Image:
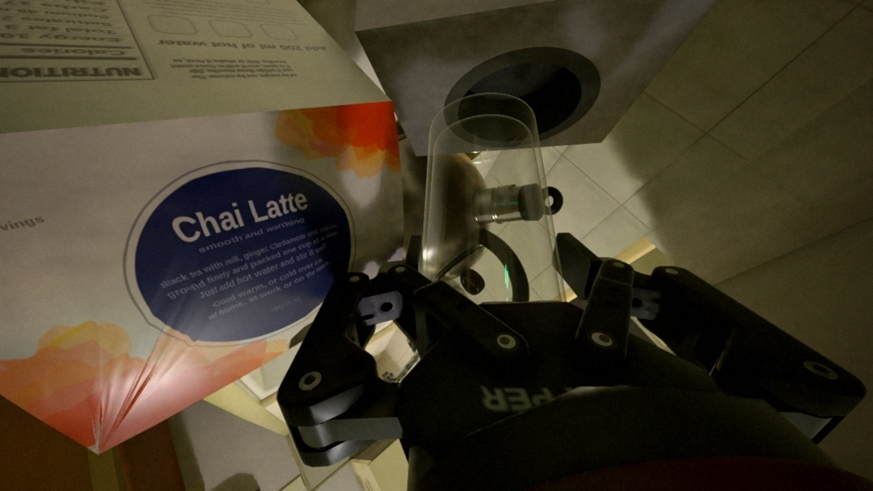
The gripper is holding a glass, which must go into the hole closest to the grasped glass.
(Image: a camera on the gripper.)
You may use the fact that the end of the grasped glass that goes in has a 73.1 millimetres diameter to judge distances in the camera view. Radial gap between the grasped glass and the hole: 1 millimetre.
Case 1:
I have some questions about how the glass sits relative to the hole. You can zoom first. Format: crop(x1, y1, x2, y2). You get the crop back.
crop(350, 0, 710, 360)
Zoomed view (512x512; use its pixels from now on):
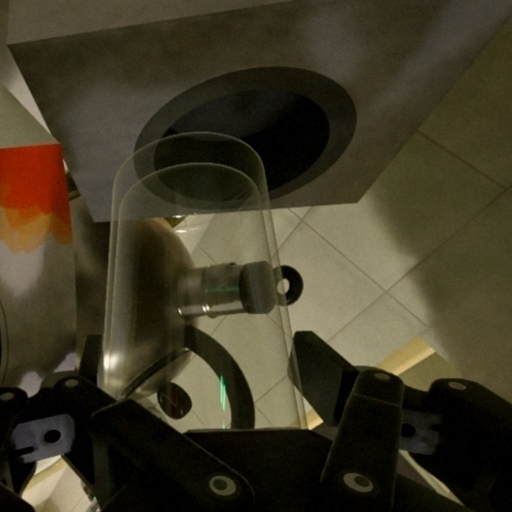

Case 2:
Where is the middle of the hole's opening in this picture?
x=236, y=157

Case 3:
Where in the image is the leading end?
x=185, y=179

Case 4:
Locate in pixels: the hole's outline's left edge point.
x=154, y=168

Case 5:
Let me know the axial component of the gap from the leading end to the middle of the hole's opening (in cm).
0.64 cm

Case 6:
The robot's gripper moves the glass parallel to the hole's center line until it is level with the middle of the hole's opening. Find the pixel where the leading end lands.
x=185, y=167

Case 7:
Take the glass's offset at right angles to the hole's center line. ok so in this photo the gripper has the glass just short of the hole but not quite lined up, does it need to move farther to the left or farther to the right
farther to the right

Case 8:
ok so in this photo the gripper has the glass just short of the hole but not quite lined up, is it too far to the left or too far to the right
too far to the left

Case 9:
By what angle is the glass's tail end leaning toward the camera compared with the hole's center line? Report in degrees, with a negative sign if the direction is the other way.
+1

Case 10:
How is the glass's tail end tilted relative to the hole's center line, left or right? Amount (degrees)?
Right, 2°

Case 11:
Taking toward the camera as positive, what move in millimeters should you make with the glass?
2.4 mm

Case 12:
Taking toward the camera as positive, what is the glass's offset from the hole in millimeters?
-2.4 mm
